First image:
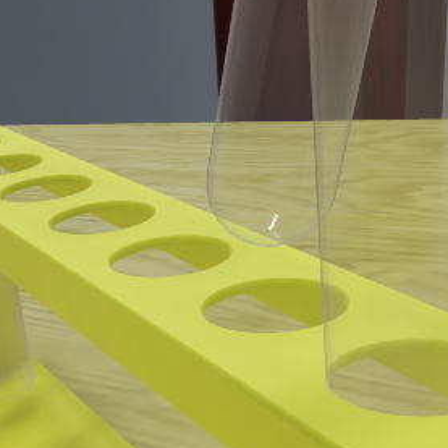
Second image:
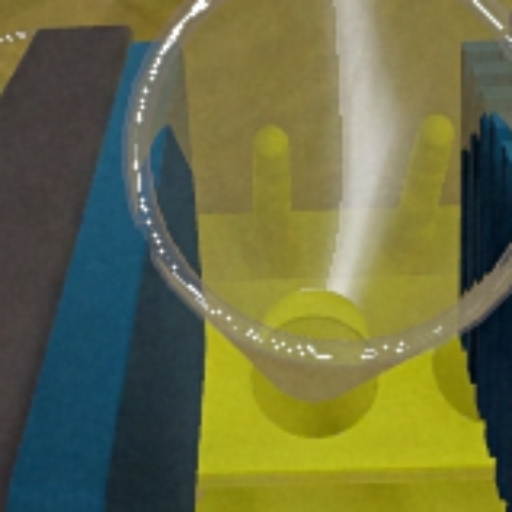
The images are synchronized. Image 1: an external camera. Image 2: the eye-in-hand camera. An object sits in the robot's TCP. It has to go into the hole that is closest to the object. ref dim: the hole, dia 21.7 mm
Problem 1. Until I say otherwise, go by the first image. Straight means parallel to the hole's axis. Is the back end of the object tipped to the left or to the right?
right
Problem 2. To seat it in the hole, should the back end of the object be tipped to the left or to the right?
left
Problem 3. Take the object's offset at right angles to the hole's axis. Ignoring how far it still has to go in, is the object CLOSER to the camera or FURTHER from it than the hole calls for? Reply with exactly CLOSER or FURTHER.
CLOSER
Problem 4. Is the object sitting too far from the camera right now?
No
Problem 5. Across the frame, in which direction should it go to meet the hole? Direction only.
right
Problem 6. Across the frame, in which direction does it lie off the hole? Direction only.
left
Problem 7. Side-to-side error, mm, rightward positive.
-1.7 mm
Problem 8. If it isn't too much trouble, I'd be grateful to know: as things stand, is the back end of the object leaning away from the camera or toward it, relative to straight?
Away
